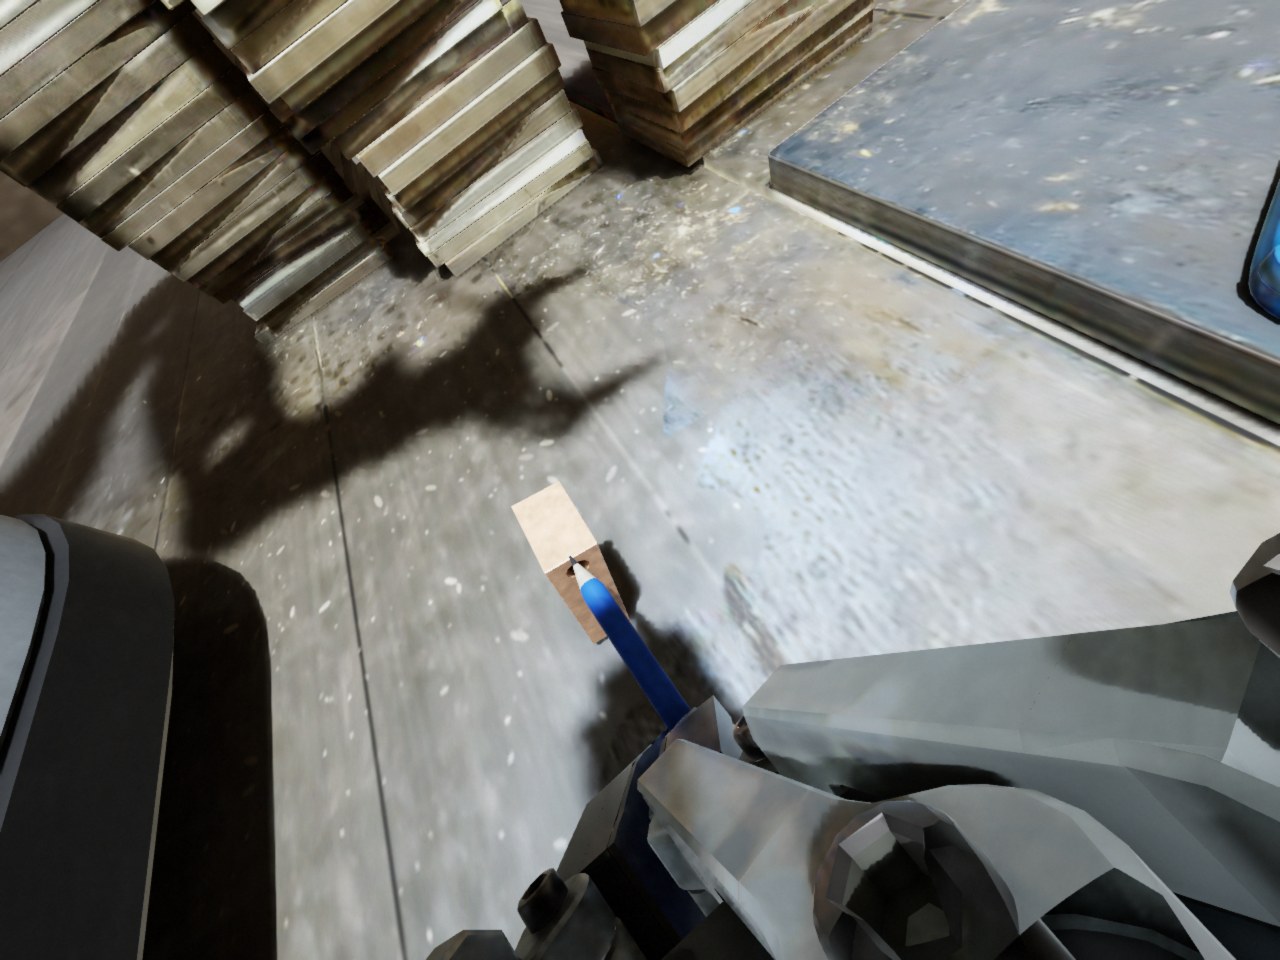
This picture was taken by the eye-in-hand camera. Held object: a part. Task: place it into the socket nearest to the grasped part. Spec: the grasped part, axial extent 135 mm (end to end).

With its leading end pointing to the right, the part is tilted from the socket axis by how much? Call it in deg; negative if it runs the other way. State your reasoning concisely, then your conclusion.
Leading end at [569, 556]
50 mm back along its center line: [663, 695]
If it were straight, that would be at [651, 703]
The difference has a component of 14.5 px to the right
At about 4.0 px/mm, that's 14.5 / 4.0 = 3.6 mm
Its back end leans asin(3.6 / 50) = 4° that way, so its leading end points to the left
Answer: -4
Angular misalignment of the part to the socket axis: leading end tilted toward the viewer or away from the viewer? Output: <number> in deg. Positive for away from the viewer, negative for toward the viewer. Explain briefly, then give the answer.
If it were straight, the part would be seen about 58° from end-on
It's seen about 60° from end-on
Its back end leans 60 - 58 = 2° away from the viewer, so its leading end points toward the viewer
Answer: -2
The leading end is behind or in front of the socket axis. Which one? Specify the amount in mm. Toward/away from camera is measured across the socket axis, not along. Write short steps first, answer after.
Leading end at [569, 556], socket at [578, 568]
Gap along the axis ≈ 0.1 mm
Pushed straight in, it lands at [569, 556]
Its miss has a component of 15.4 px toward the viewer
Scale that way ≈ 1.59 px/mm
Offset = 15.4 / 1.59 = 9.7 mm
Answer: in front, 9.7 mm
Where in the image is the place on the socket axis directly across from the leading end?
[578, 569]
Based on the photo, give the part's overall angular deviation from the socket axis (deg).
5 degrees
